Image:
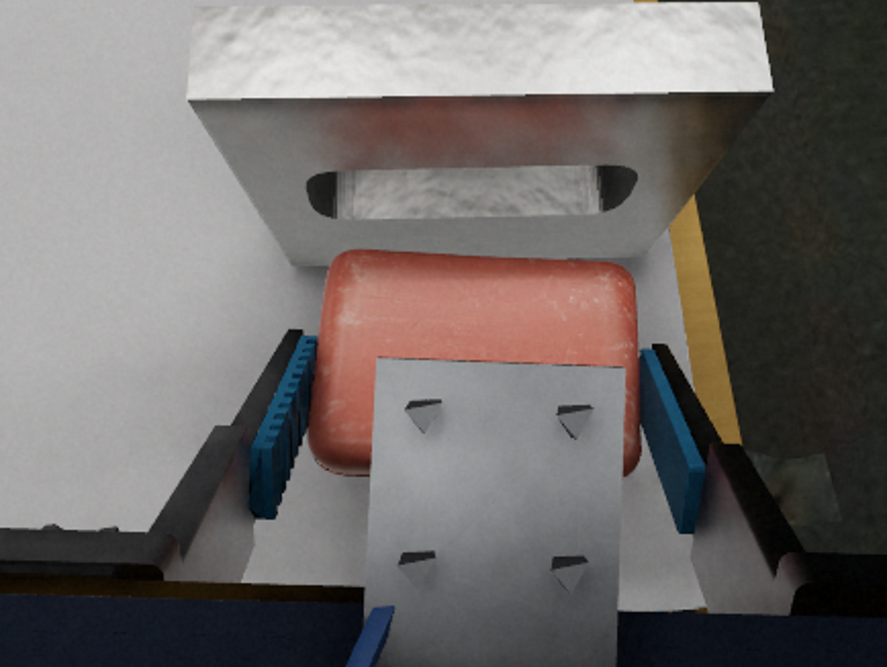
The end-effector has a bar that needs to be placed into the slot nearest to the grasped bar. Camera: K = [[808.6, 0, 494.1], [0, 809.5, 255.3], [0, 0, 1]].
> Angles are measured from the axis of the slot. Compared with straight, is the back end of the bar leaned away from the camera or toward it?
Toward the camera
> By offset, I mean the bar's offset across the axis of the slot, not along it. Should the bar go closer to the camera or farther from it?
Closer
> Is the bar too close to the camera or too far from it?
Too far
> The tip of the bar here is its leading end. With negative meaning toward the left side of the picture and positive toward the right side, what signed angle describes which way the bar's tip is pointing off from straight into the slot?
+5°
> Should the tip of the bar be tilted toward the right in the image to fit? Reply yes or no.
no
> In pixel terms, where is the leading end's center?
(481, 264)
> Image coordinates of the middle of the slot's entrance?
(472, 194)
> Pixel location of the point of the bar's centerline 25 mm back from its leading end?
(477, 357)
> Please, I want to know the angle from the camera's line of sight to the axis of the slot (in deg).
68°
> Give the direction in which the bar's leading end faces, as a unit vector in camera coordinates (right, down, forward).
[0.03, -0.92, 0.38]
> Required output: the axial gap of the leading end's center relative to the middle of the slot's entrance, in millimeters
14.9 mm
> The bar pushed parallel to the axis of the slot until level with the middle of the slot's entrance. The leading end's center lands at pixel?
(478, 211)
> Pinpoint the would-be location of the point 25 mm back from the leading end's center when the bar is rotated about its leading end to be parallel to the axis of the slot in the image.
(485, 359)
